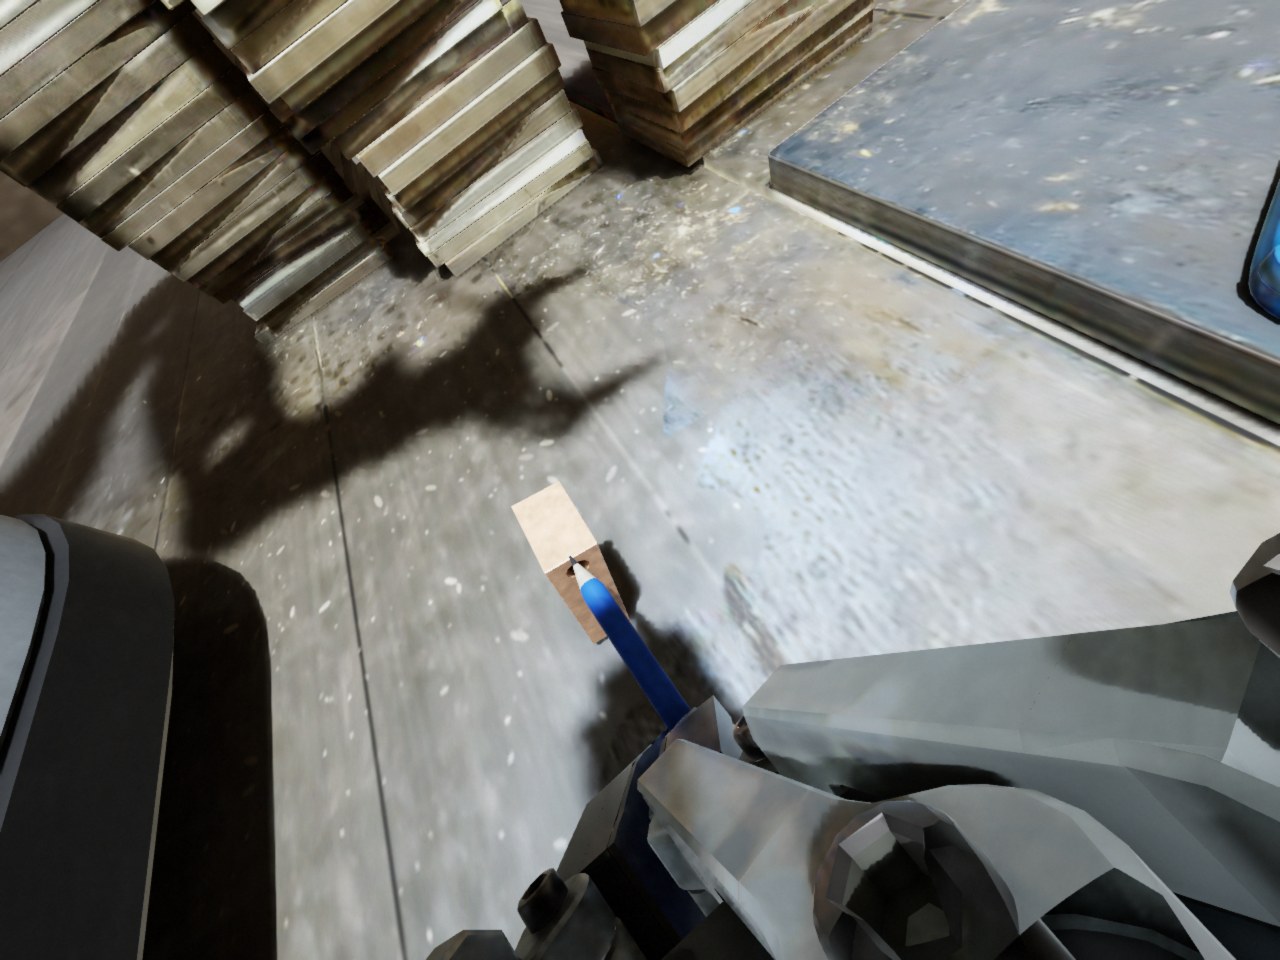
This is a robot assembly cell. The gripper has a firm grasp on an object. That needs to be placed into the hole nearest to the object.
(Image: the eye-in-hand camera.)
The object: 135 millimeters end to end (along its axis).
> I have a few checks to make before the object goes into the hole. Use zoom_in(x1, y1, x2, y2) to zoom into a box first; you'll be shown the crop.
zoom_in(480, 480, 630, 630)
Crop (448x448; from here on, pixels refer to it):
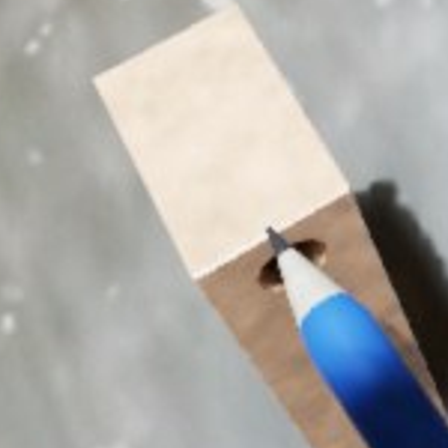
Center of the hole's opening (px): (293, 265)
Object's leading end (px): (268, 228)
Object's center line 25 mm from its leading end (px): (394, 415)
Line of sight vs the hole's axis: 60°

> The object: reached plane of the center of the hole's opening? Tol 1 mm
Yes
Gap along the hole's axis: 0.1 mm
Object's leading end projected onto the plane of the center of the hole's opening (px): (267, 227)
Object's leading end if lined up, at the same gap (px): (294, 266)

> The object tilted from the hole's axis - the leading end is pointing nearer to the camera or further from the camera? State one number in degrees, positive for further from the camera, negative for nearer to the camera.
-2

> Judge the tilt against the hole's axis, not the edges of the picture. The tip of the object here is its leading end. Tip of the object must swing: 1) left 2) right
2

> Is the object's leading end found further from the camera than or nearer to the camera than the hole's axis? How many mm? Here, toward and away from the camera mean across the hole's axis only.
Nearer, 9.7 mm

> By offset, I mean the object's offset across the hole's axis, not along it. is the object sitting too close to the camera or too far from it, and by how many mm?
too close to the camera, 9.7 mm
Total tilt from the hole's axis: 5°
